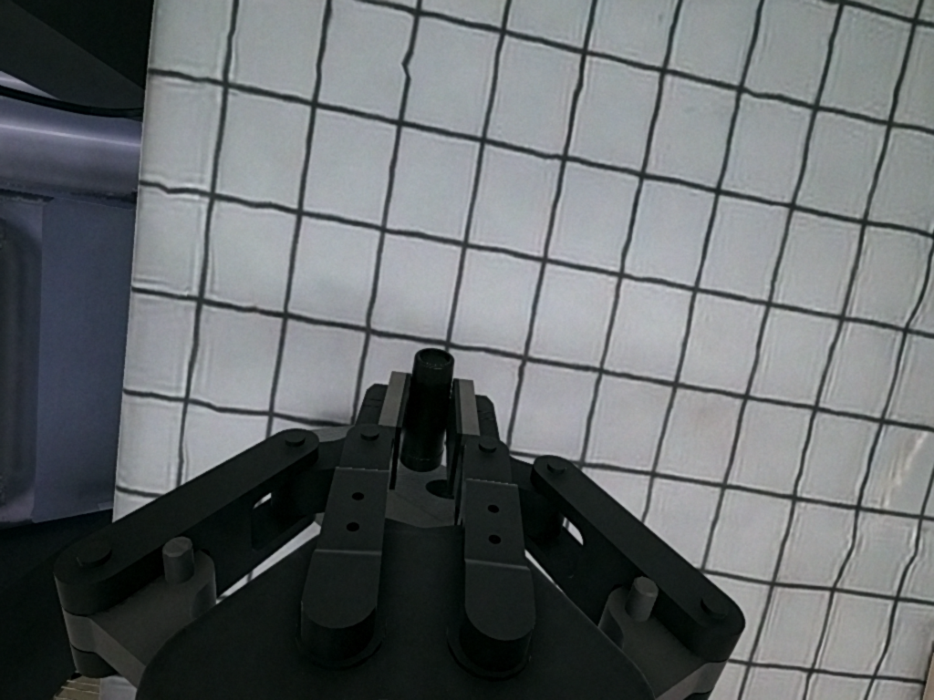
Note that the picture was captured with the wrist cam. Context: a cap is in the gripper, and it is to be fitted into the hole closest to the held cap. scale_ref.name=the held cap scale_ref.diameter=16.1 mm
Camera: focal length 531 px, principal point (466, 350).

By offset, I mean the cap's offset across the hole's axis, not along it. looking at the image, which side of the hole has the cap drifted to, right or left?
left
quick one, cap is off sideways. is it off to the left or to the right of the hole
to the left
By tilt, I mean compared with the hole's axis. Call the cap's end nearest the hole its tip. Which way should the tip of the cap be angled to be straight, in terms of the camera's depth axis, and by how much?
Toward the camera, 21°
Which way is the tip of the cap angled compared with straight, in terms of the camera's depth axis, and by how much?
Away from the camera, 21°
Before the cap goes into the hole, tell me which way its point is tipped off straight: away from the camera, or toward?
Away
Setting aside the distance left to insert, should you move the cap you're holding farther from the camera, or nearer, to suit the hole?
Nearer
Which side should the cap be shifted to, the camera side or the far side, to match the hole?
The camera side, 7.5 mm.
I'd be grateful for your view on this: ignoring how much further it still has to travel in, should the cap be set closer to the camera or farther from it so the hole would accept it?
closer
